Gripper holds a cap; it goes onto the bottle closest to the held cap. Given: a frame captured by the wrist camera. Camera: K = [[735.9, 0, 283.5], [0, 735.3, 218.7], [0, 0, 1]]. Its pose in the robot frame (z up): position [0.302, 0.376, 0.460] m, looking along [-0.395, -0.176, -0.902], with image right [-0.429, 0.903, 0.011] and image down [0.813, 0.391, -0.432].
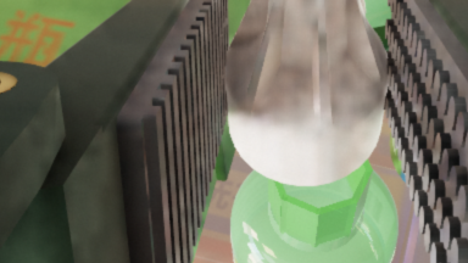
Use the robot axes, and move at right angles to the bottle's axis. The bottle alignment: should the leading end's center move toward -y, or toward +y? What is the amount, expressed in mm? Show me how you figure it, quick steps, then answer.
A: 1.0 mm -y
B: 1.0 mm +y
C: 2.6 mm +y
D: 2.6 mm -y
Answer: Move to the right ≈ 3.8 mm, along [-0.34, 0.94, 0.00]
Move away from the viewer ≈ 3.0 mm, along [-0.94, -0.34, 0.00]
y: 3.8 × 0.94 + 3.0 × -0.34 = 2.6 mm
=> C
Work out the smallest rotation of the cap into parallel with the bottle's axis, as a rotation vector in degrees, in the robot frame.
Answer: [0, -2, 0]
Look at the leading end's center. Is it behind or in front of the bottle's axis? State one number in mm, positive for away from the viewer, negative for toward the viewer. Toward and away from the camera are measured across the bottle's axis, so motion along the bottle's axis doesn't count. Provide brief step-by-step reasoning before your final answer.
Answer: Leading end at (304, 118), bottle at (320, 167)
Gap along the axis ≈ 22.2 mm
Pushed straight on, it lands at (300, 179)
Its miss has a component of 12.9 px toward the viewer
Scale that way ≈ 4.26 px/mm
Offset = 12.9 / 4.26 = 3.0 mm
=> -3.0
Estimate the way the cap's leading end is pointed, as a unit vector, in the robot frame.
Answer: [-0.03, 0.00, -1.00]
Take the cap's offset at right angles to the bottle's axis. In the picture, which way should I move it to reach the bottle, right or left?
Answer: right
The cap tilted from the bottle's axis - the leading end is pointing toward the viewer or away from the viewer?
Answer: away
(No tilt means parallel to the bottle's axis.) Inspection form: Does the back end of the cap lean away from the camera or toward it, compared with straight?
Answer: The back end leans 2° toward the camera.
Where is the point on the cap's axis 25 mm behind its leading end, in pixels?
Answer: (308, 27)
